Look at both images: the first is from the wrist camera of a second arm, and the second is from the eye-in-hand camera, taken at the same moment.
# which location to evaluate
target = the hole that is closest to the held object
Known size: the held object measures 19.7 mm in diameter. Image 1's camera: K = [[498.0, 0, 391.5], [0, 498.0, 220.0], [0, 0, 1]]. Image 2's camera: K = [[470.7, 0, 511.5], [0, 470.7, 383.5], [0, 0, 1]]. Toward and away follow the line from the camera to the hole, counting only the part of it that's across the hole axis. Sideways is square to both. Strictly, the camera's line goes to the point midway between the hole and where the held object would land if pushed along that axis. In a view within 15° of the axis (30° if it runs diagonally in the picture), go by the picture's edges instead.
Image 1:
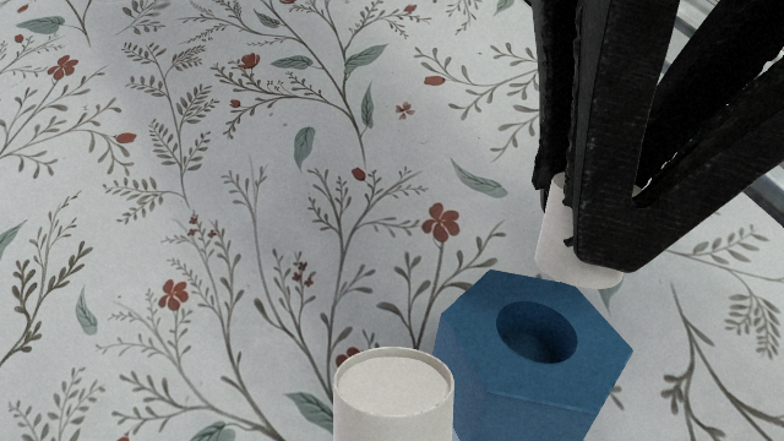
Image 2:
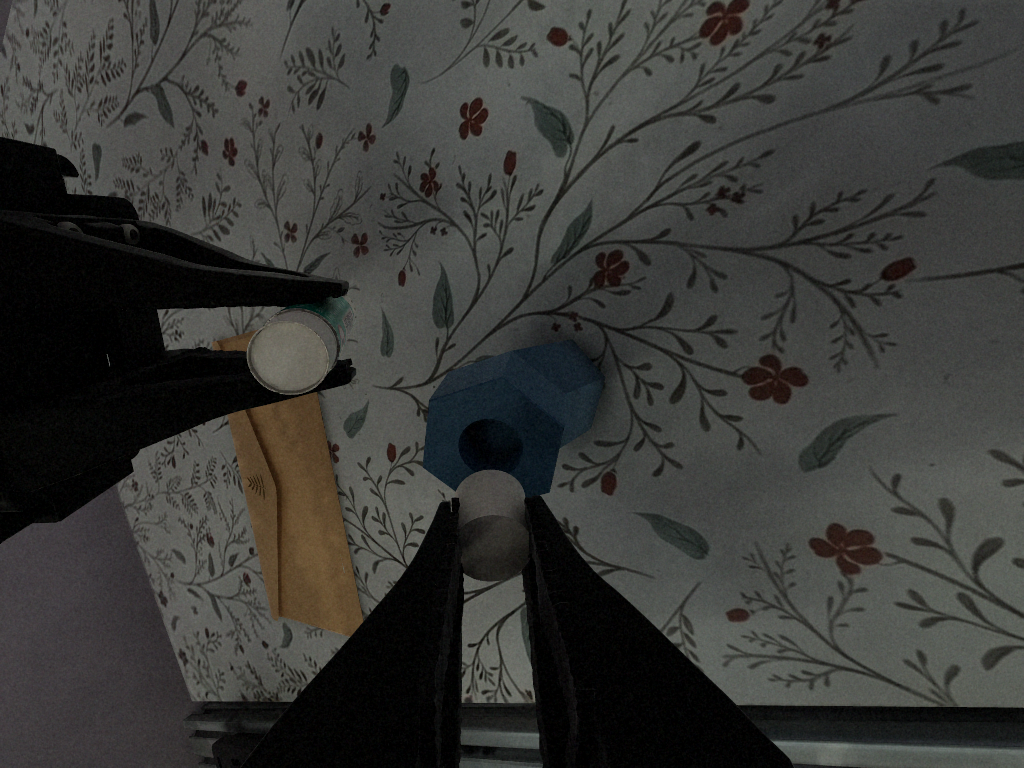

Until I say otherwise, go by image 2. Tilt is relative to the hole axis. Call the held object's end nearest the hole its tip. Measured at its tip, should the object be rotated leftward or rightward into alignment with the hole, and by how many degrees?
Rightward, 10°

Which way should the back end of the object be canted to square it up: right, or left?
It should be canted left.

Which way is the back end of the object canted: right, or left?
It's canted right.

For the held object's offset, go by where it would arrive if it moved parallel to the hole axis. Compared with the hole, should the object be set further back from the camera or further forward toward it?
Further forward

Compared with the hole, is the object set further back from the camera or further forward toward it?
Further back

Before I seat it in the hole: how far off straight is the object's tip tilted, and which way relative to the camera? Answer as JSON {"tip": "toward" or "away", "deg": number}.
{"tip": "away", "deg": 4}

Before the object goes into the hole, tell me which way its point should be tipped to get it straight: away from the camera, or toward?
Toward

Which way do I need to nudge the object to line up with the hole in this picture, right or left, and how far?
Left, 4.1 mm

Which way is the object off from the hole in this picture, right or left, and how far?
Right, 4.1 mm
